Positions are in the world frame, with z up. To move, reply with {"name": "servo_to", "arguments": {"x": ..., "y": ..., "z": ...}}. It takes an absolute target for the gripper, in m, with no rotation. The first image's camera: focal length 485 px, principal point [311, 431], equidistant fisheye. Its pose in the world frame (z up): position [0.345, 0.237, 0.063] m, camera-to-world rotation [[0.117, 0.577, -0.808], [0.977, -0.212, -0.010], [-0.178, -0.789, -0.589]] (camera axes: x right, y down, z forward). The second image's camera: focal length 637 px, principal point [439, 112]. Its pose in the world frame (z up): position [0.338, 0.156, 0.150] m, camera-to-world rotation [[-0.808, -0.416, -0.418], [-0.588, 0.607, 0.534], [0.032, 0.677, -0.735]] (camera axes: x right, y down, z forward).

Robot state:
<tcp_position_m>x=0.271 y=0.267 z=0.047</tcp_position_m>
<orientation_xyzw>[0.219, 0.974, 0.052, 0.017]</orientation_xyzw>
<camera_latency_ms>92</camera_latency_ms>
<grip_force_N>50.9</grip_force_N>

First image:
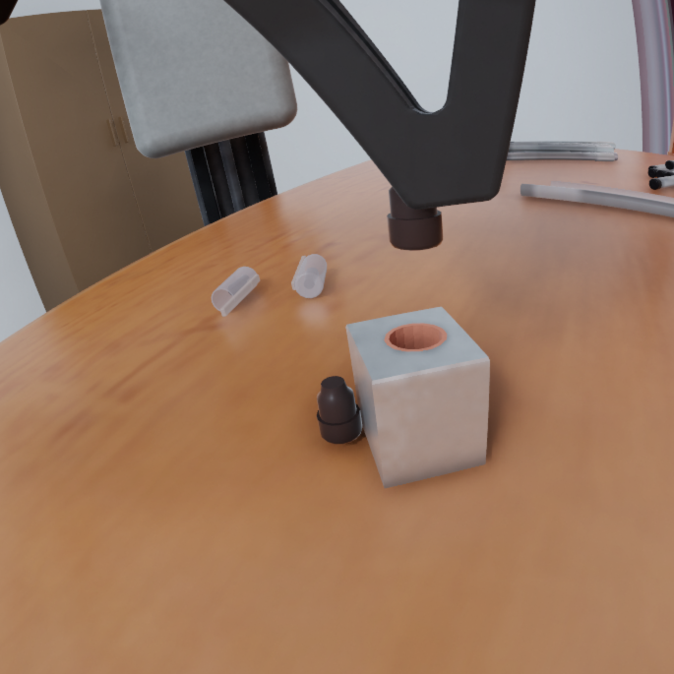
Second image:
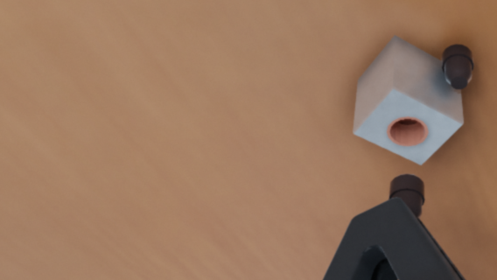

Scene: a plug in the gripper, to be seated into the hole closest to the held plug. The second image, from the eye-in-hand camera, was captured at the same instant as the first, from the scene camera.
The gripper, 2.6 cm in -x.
{"name": "servo_to", "arguments": {"x": 0.245, "y": 0.267, "z": 0.047}}
